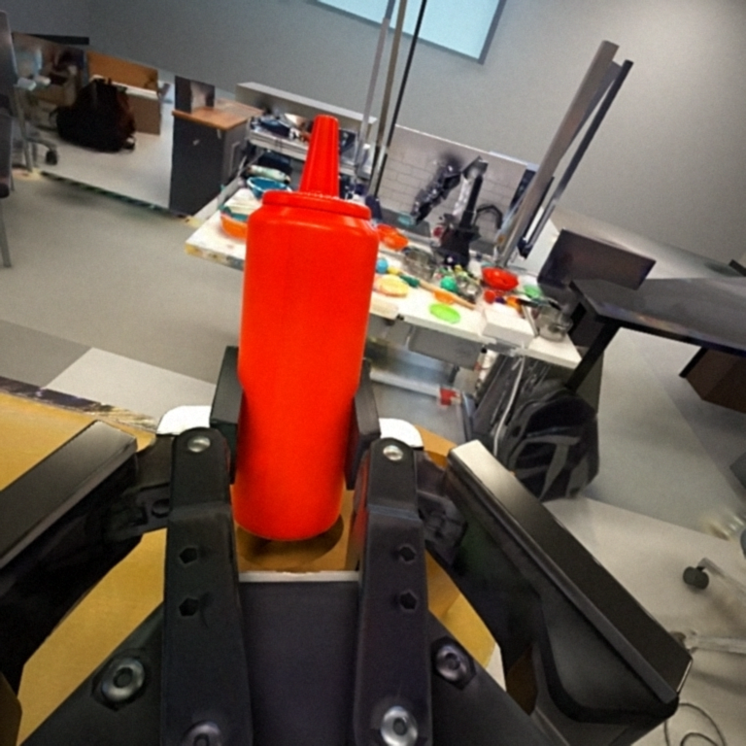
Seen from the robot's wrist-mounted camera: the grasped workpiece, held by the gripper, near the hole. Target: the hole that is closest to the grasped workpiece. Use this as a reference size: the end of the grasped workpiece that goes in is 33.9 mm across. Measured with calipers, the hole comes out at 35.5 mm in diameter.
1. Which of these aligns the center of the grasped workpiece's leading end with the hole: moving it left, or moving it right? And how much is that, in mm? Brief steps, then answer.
Leading end at (285, 511), hole at (289, 529)
Gap along the axis ≈ 11.2 mm
Pushed straight in, it lands at (288, 540)
Its miss has a component of 2.8 px left
Scale that way ≈ 3.17 px/mm
Offset = 2.8 / 3.17 = 0.9 mm
Final answer: 0.9 mm right
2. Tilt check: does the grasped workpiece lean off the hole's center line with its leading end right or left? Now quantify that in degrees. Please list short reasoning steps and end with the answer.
Leading end at (285, 511)
50 mm back along its center line: (301, 355)
If it were straight, that would be at (268, 357)
The difference has a component of 33.7 px right
At about 3.65 px/mm, that's 33.7 / 3.65 = 9.2 mm
Its rear end leans asin(9.2 / 50) = 11° that way, so its leading end points left
Final answer: 11° left
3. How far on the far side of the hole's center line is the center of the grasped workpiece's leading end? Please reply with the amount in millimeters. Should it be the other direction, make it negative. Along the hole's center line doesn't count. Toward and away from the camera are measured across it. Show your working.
Leading end at (285, 511), hole at (289, 529)
Gap along the axis ≈ 11.2 mm
Pushed straight in, it lands at (288, 540)
Its miss has a component of 11.0 px closer to the camera
Scale that way ≈ 1.98 px/mm
Offset = 11.0 / 1.98 = 5.6 mm
Final answer: -5.6
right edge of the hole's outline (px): (343, 520)
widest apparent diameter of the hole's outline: 111 px
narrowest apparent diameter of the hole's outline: 68 px
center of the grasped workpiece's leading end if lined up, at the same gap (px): (286, 500)
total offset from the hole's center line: 5.7 mm
